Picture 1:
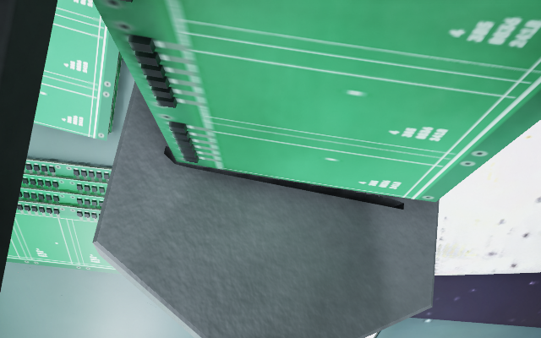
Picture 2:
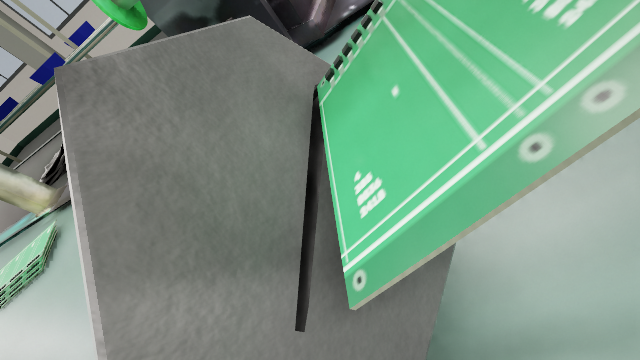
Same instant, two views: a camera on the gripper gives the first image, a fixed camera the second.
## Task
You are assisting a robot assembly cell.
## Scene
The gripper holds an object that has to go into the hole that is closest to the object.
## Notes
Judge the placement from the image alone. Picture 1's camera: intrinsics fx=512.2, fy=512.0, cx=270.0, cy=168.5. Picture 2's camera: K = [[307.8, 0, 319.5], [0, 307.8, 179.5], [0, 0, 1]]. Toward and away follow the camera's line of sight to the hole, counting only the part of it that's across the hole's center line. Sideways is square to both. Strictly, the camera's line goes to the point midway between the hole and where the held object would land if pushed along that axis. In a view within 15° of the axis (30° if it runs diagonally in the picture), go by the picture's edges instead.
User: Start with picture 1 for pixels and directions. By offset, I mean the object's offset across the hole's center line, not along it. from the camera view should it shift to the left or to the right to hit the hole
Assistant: to the left

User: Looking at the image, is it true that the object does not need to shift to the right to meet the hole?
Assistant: Yes

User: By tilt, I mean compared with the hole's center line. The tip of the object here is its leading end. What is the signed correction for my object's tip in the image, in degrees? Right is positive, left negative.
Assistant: -15°

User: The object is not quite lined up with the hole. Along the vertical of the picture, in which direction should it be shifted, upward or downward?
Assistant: Upward

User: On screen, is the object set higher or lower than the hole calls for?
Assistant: lower

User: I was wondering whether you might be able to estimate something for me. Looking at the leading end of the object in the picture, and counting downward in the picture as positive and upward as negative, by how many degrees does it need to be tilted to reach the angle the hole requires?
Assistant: -3°

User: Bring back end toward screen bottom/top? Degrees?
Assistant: Toward screen bottom, 3°
